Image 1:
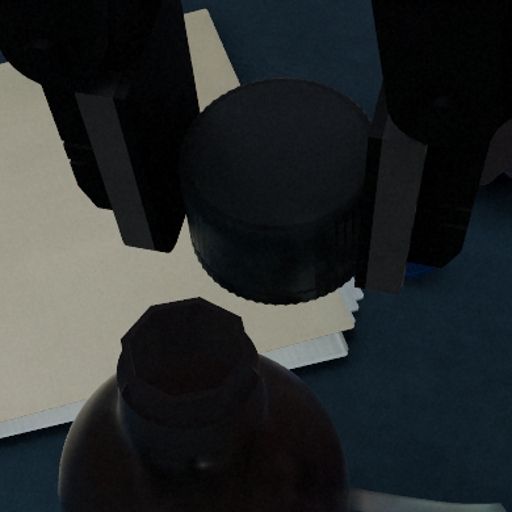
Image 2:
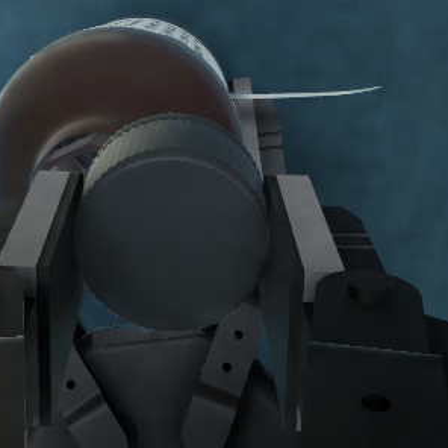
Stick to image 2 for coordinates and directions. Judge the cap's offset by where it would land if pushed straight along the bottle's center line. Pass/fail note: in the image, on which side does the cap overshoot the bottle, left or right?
Right
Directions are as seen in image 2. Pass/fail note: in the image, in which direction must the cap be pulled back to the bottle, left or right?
Left
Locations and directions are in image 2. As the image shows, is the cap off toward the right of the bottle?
Yes
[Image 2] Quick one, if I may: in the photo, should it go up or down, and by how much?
Down, 7.2 mm
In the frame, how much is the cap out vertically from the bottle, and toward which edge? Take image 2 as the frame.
7.2 mm, toward the top edge
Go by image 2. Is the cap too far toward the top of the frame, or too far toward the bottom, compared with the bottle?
Too far toward the top
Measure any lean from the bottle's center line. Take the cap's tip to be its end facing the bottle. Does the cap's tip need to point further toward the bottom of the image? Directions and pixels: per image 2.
Yes
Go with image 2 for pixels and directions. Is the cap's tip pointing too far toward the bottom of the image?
No
